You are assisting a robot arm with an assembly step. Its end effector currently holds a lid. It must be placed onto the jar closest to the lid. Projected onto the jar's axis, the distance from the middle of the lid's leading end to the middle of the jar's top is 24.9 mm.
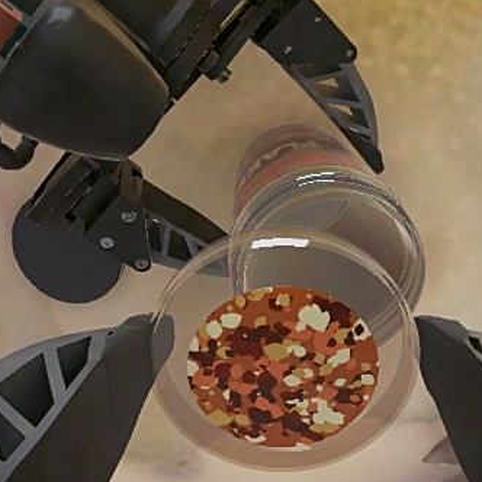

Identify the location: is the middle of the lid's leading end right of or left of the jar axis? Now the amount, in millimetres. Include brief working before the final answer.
Leading end at (282,350), jar at (334,286)
Gap along the axis ≈ 24.9 mm
Pushed straight on, it lands at (277,303)
Its miss has a component of 59.5 px left
Scale that way ≈ 3.38 px/mm
Offset = 59.5 / 3.38 = 17.6 mm
Answer: left, 17.6 mm
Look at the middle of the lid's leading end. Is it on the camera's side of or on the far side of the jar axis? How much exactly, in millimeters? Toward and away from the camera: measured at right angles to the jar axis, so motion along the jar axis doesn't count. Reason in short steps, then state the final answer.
Leading end at (282,350), jar at (334,286)
Gap along the axis ≈ 24.9 mm
Pushed straight on, it lands at (277,303)
Its miss has a component of 2.6 px away from the camera
Scale that way ≈ 2.91 px/mm
Offset = 2.6 / 2.91 = 0.9 mm
Answer: far side, 0.9 mm
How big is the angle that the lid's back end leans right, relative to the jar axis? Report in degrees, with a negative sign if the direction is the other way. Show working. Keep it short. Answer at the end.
Leading end at (282,350)
10 mm back along its center line: (283,370)
If it were straight, that would be at (285,374)
The difference has a component of 1.4 px left
At about 4.31 px/mm, that's 1.4 / 4.31 = 0.3 mm
Its back end leans asin(0.3 / 10) = 2° that way, so its leading end points right
Answer: -2
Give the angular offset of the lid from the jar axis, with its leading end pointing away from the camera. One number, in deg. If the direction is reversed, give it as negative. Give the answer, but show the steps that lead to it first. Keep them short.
Leading end at (282,350)
10 mm back along its center line: (283,370)
If it were straight, that would be at (285,374)
The difference has a component of 4.3 px towards the camera
At about 3.33 px/mm, that's 4.3 / 3.33 = 1.3 mm
Its back end leans asin(1.3 / 10) = 7° that way, so its leading end points away from the camera
Answer: 7
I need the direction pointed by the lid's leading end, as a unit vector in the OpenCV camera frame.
[0.00, -0.09, 1.00]
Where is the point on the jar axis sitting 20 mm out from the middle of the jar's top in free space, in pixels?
(347,321)
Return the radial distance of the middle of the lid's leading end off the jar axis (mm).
17.6 mm
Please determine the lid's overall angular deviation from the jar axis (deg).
8 degrees
